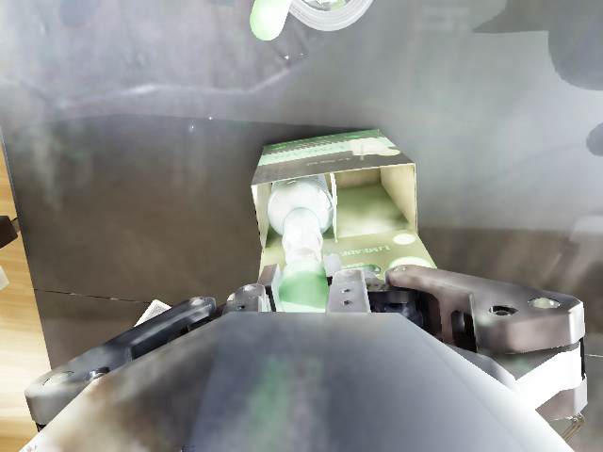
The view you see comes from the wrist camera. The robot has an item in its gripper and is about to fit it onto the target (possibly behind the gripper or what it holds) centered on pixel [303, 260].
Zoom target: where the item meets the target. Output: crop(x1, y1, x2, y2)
crop(240, 210, 370, 340)
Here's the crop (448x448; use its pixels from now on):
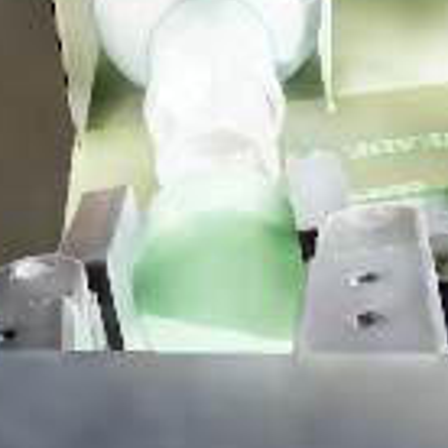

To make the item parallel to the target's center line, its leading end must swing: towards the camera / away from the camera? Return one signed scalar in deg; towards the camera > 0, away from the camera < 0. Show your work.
Leading end at (221, 244)
20 mm back along its center line: (222, 293)
If it were straight, that would be at (226, 333)
The difference has a component of 35.5 px towards the camera
At about 5.83 px/mm, that's 35.5 / 5.83 = 6.1 mm
Its rear end leans asin(6.1 / 20) = 18° that way, so its leading end points away from the camera
Answer: 18

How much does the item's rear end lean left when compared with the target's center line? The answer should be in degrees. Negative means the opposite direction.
1
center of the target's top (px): (217, 173)
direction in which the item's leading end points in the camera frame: [0.00, -0.17, 0.99]
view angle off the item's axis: 19 degrees

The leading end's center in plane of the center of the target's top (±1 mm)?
no
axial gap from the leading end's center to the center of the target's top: 19.1 mm
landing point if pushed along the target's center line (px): (217, 174)
